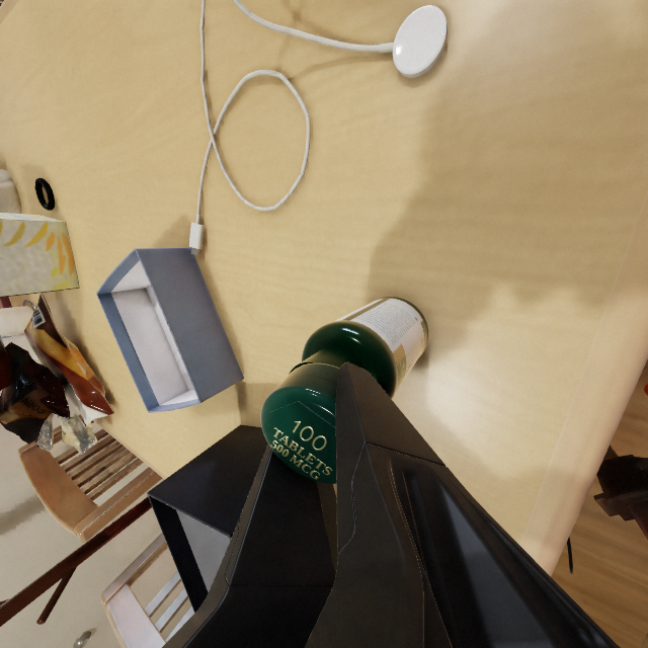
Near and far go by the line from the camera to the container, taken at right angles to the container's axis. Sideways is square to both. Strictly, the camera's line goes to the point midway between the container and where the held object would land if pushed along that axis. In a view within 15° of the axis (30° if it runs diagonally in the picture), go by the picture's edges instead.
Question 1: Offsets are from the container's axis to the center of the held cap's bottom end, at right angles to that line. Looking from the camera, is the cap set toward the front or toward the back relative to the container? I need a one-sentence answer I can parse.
It is set toward the front.

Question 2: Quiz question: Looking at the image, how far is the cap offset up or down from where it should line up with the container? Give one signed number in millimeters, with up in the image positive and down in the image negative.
-6.3 mm

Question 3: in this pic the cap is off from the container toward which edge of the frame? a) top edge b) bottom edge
b

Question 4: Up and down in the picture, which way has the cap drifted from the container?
Down

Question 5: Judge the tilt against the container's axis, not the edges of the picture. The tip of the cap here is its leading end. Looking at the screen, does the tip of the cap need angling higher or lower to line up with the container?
Lower

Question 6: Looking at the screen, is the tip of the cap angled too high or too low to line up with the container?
Too high

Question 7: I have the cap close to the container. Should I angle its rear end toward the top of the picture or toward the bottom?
Top
